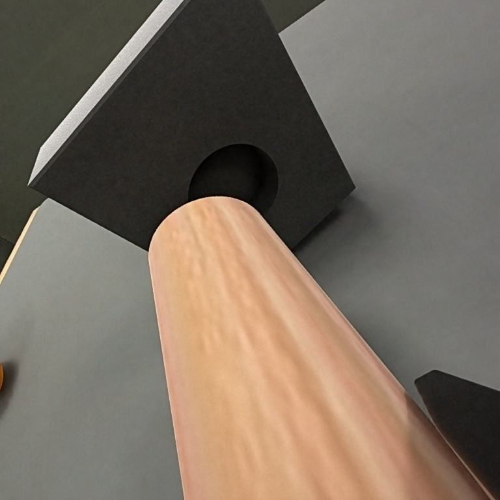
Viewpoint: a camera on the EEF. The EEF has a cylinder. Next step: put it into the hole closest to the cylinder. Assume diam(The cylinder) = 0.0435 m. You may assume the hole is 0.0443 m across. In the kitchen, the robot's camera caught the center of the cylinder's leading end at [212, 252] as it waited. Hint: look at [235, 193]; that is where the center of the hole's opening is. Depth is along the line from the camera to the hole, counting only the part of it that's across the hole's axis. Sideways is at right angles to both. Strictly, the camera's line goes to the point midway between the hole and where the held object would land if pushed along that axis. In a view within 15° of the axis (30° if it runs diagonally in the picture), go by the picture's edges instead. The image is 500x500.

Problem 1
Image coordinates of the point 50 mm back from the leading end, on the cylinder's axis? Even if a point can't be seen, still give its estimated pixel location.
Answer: [269, 376]

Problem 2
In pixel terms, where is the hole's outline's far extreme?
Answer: [255, 224]

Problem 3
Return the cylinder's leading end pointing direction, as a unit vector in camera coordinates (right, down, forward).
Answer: [-0.36, -0.56, 0.75]

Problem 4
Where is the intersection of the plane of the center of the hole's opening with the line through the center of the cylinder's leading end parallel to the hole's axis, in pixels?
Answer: [188, 211]

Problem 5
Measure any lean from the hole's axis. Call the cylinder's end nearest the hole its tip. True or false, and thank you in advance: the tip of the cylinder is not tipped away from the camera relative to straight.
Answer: False

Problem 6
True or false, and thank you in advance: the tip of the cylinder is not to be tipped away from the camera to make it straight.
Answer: True

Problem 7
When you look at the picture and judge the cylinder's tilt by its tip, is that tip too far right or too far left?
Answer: The tip is too far right.

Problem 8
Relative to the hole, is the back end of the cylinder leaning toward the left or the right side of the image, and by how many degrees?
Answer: Toward the left side, 3 degrees

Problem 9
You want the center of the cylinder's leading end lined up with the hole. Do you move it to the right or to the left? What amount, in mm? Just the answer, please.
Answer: Right, 22 mm

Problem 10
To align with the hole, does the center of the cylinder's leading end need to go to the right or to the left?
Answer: Right
